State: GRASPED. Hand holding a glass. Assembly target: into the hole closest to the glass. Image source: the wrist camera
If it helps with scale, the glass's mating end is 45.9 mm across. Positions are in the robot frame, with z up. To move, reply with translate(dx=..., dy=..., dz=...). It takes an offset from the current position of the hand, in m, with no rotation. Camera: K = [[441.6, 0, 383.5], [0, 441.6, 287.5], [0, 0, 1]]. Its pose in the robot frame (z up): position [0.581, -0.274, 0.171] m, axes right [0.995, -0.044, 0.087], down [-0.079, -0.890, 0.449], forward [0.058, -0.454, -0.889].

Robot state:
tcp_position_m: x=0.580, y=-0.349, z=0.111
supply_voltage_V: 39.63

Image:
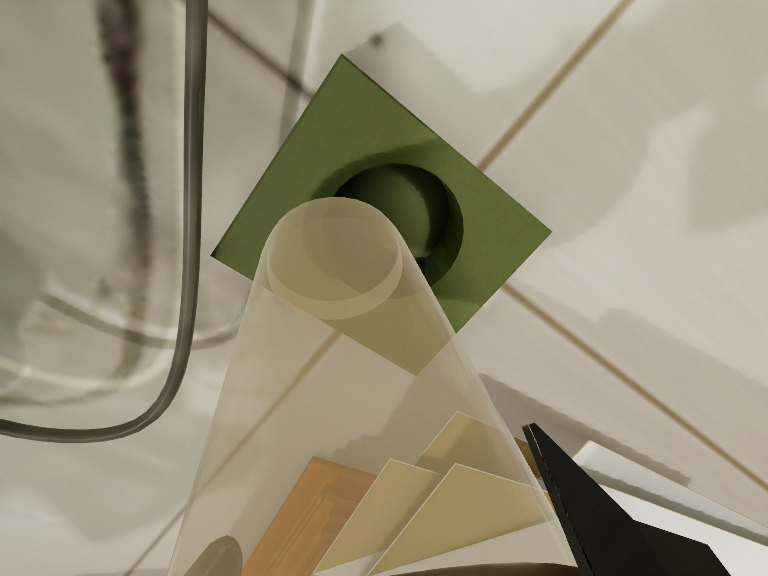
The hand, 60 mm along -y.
translate(dx=0.000, dy=-0.060, dz=0.000)

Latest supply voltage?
39.63 V

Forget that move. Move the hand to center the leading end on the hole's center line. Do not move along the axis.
translate(dx=0.019, dy=-0.001, dz=0.000)
